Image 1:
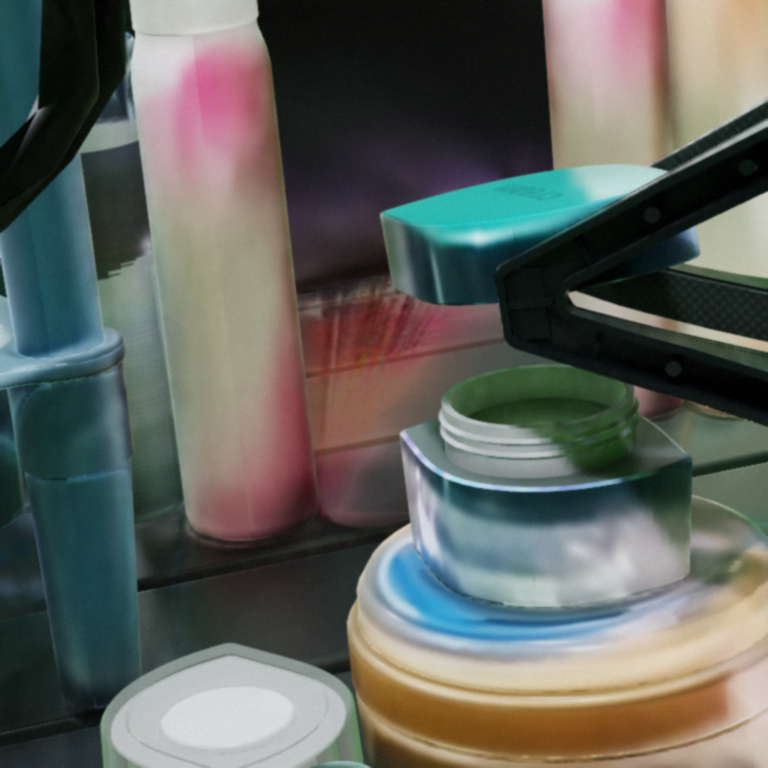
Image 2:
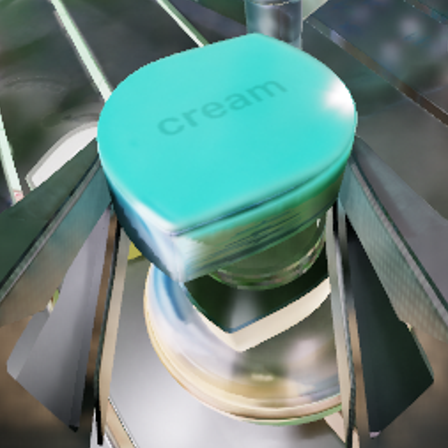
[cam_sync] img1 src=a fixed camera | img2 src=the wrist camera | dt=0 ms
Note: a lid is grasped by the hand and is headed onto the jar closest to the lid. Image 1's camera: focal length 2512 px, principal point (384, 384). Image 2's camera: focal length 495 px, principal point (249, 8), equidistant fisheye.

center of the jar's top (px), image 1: (537, 395)
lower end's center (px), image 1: (542, 273)
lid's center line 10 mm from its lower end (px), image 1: (532, 218)
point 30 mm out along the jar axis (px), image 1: (526, 238)
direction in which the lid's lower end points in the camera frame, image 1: [0.19, 0.96, 0.20]
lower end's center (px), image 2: (227, 162)
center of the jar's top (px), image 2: (254, 210)
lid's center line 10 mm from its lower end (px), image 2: (226, 126)
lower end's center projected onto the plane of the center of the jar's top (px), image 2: (238, 222)
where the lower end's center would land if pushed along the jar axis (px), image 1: (550, 402)

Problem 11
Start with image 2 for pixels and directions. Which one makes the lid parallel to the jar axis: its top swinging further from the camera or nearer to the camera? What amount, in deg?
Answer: 6.9° nearer

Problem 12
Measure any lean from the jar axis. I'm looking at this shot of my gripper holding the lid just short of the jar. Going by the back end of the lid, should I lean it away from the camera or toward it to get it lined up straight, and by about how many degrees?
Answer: Toward the camera, 6.9°

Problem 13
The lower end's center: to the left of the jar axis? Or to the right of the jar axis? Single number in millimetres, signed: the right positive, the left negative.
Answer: -4

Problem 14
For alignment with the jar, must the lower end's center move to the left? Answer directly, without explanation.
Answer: no

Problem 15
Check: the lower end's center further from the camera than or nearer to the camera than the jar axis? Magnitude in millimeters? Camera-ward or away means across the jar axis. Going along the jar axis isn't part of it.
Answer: 3 mm nearer

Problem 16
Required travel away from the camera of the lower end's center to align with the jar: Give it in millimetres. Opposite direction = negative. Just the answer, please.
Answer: 3

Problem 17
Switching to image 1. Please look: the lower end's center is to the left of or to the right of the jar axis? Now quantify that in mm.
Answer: 2 mm right

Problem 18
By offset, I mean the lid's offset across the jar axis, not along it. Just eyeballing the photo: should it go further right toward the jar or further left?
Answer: It should go further left.
